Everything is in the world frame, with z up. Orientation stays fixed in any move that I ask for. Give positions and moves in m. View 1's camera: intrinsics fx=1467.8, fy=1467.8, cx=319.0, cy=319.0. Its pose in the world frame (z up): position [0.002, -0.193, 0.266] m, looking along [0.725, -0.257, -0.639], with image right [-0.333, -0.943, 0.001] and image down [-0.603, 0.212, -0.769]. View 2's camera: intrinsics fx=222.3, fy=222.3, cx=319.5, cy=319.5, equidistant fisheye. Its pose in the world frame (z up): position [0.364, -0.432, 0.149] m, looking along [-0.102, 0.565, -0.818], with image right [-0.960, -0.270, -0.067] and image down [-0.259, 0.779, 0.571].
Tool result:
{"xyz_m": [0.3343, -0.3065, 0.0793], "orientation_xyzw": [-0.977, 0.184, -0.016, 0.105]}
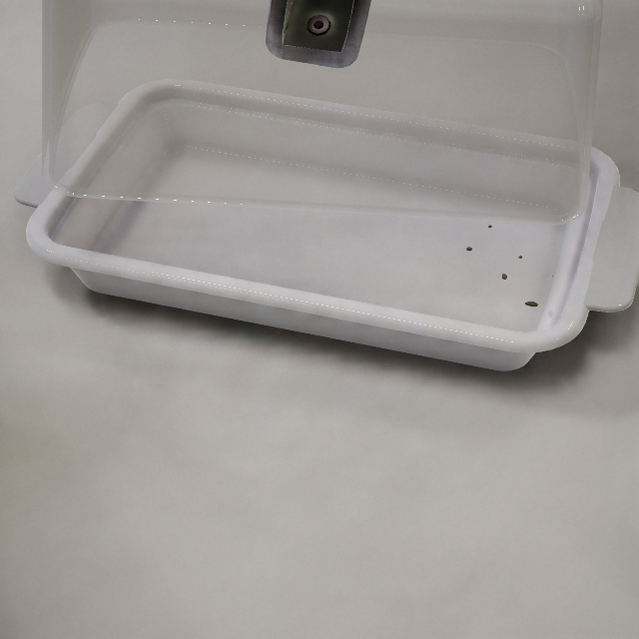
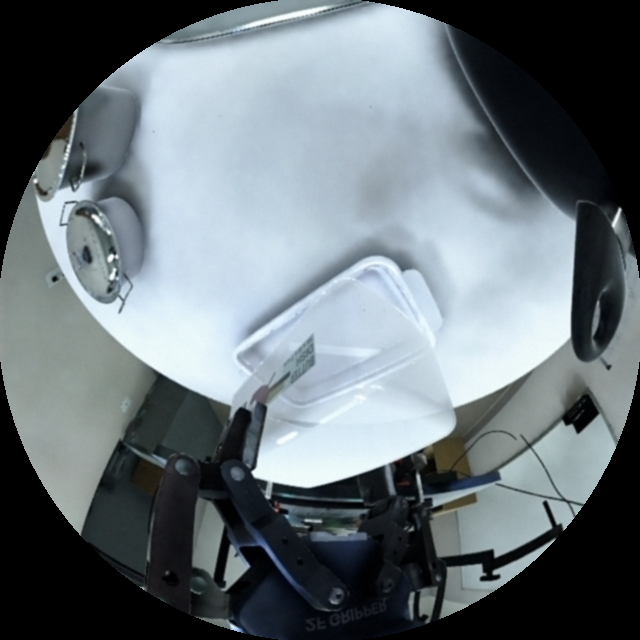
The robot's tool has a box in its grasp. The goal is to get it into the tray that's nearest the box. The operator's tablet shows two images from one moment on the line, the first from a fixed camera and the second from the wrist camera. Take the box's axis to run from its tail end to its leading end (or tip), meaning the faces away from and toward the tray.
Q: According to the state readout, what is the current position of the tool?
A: [0.3343, -0.3065, 0.0793]
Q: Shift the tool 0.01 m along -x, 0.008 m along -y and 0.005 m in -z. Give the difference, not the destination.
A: [-0.0100, -0.0080, -0.0050]
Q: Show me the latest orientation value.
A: [-0.977, 0.184, -0.016, 0.105]
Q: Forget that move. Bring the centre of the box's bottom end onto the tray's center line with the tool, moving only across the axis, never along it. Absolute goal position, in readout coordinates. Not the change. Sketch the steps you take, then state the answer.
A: Now at [0.3343, -0.3065, 0.0793]
Move by [-0.0041, -0.0017, 0.0000]
x: 0.3343 - 0.0041 = 0.3302
y: -0.3065 - 0.0017 = -0.3082
z: 0.0793 + 0.0000 = 0.0793
Final answer: [0.3302, -0.3082, 0.0793]
